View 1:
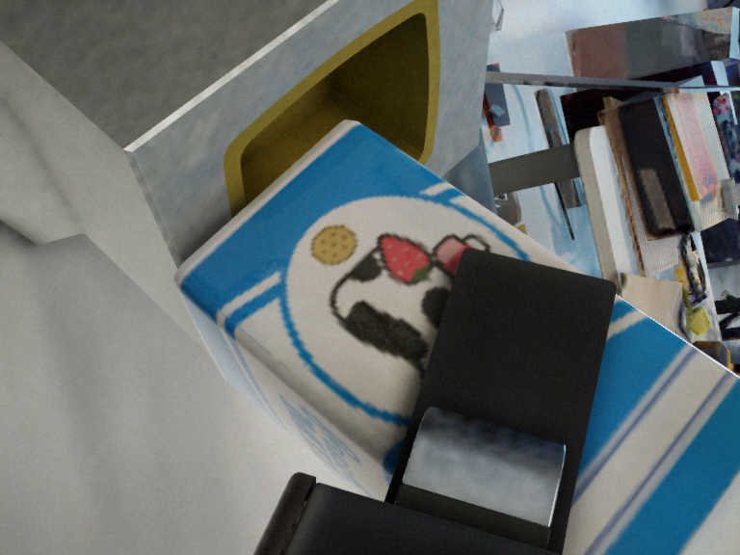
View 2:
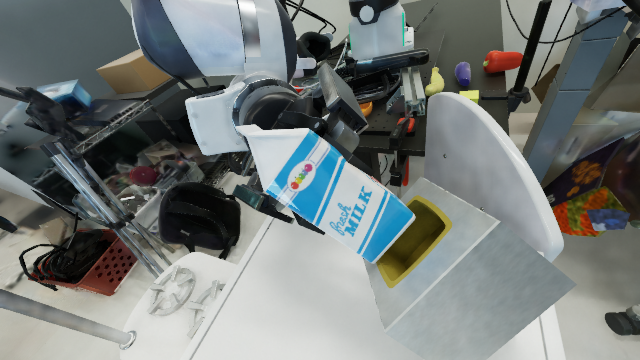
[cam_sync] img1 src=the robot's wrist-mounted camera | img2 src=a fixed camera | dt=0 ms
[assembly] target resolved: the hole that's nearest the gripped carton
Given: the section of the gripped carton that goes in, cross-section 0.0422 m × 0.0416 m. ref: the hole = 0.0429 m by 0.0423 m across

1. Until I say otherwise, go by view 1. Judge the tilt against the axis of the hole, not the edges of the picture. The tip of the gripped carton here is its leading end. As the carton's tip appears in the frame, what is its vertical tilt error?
Tip tilted down
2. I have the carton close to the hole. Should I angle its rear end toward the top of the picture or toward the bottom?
Bottom
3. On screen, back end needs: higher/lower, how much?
Lower, 3°
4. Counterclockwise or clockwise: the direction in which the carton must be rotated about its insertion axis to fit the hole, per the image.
clockwise
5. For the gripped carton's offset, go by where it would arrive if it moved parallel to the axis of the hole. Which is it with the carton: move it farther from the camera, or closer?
Move it farther from the camera, 1.3 mm.
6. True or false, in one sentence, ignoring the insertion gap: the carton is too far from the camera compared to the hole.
False, it is not too far from the camera.
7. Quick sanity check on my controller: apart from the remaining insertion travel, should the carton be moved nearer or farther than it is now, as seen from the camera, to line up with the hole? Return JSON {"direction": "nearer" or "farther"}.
{"direction": "farther"}
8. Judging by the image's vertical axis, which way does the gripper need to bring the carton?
Up
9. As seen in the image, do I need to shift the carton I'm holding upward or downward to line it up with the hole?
upward
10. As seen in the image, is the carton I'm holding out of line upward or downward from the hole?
downward
